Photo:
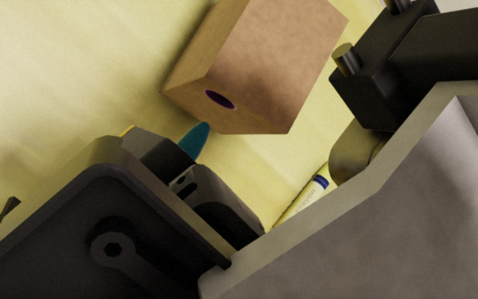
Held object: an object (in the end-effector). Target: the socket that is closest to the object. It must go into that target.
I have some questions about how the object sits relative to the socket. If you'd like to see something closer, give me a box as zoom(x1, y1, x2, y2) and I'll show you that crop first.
zoom(160, 70, 260, 170)
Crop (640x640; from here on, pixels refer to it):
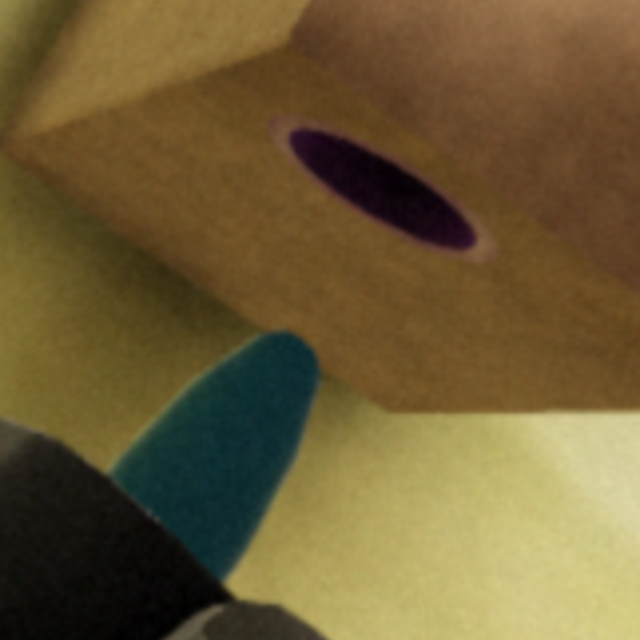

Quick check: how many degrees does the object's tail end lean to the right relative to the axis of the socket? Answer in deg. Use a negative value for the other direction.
-5

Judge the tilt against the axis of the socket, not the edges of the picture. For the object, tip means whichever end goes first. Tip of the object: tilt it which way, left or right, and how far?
5° to the left

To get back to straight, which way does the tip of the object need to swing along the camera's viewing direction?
Toward the camera

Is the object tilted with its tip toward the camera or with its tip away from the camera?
It's tilted 12° with its tip away from the camera.
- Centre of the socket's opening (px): (382, 190)
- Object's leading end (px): (296, 347)
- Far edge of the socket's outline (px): (368, 213)
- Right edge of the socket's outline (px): (475, 245)
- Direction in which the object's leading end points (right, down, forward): [0.52, -0.77, 0.38]
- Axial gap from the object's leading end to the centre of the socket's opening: 11.8 mm
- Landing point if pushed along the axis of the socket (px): (387, 193)
